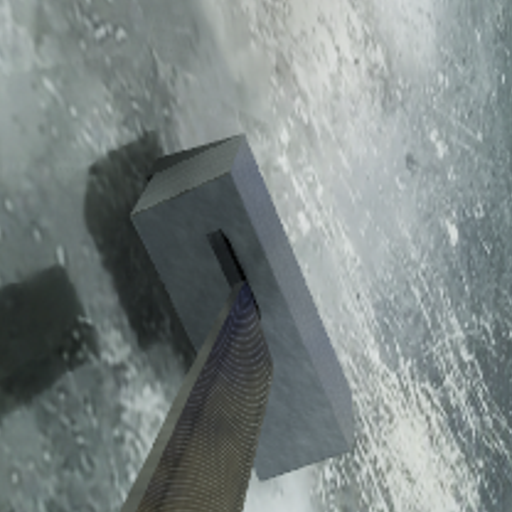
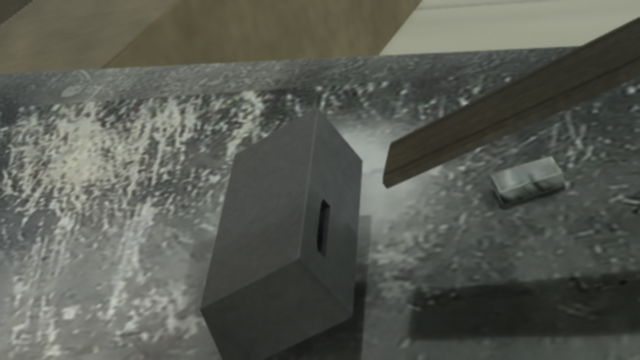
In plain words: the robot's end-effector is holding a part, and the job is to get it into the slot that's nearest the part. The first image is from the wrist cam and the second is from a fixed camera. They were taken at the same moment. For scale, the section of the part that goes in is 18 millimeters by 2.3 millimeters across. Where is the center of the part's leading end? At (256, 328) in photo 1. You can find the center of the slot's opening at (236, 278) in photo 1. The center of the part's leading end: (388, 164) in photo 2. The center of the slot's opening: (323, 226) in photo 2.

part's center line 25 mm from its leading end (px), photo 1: (238, 383)
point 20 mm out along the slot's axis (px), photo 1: (225, 317)
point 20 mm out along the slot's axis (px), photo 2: (393, 190)
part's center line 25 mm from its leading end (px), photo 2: (484, 118)
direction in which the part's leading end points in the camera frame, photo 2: [-0.81, 0.40, 0.44]
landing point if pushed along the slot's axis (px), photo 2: (312, 204)
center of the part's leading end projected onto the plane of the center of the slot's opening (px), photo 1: (265, 285)
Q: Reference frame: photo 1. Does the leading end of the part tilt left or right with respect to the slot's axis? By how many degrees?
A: right, 2 degrees
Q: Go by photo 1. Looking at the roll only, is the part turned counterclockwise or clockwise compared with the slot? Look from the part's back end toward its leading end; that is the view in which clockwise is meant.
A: clockwise
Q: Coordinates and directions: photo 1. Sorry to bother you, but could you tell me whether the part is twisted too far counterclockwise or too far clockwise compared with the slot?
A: Clockwise
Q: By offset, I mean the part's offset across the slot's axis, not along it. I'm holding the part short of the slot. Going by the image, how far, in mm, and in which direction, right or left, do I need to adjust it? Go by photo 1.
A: 5.8 mm, left
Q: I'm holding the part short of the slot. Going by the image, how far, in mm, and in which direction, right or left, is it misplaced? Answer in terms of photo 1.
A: 5.8 mm, right
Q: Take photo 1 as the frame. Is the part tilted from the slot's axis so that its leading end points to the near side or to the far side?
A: far side
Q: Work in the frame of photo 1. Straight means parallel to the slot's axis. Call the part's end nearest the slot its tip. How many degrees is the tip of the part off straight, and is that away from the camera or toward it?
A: 2°, away from the camera
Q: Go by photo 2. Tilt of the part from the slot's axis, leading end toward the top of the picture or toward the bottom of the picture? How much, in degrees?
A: up, 2 degrees
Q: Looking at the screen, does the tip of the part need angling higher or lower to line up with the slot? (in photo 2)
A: Lower
